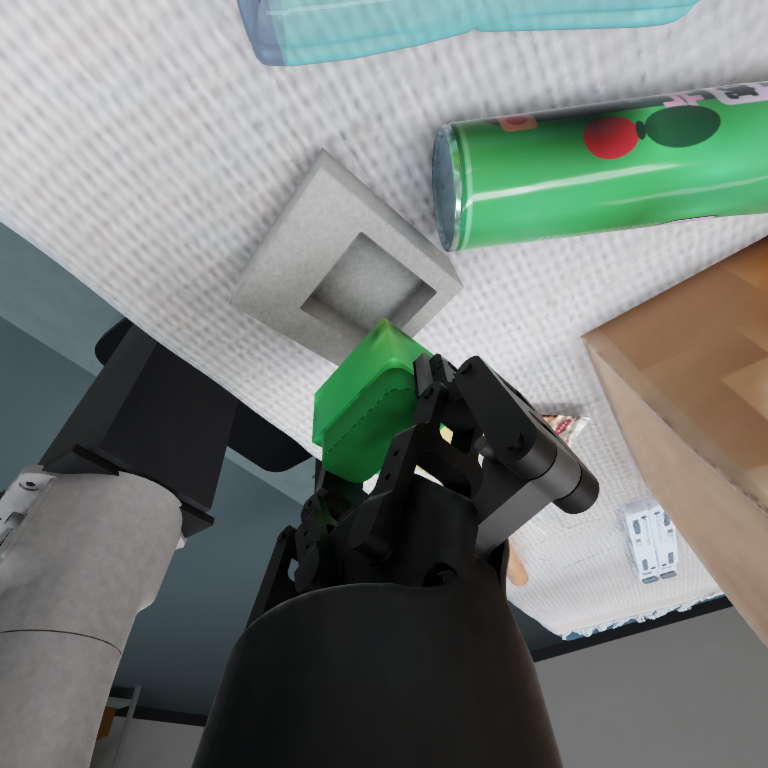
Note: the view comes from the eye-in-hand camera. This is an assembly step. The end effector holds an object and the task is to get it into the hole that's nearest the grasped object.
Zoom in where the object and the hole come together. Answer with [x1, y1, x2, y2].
[190, 120, 550, 480]
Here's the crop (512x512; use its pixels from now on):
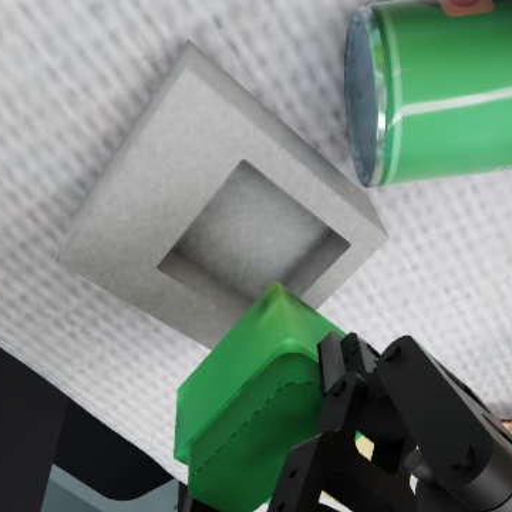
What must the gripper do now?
Swing the object's rear end 6.0° away from the camera, pivoting on its leading end. Move the object 4.3 mm left and 26.1 mm toward the camera. Then slide it straight in.
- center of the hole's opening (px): [254, 256]
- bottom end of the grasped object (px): [283, 377]
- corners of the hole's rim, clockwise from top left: [243, 157], [352, 244], [263, 335], [155, 268]
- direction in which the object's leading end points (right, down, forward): [-0.11, -0.57, 0.82]
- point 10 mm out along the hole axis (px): [255, 267]
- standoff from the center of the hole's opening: 55.3 mm
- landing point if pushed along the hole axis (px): [270, 302]
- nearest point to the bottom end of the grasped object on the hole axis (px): [264, 328]
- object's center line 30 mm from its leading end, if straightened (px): [291, 430]
